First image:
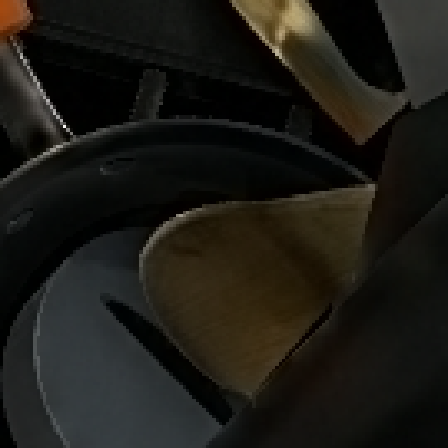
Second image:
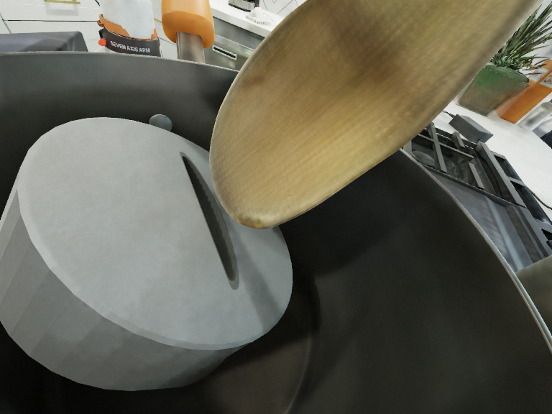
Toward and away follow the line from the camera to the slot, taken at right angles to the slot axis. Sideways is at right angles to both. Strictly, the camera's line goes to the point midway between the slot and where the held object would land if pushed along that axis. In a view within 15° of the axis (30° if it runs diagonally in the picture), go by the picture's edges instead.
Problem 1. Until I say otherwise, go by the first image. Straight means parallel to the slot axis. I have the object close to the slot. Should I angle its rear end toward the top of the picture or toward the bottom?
Top

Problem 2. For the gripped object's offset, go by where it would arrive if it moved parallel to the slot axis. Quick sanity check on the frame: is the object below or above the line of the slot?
Above

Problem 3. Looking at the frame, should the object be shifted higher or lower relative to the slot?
Lower

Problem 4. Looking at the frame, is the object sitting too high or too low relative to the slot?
Too high
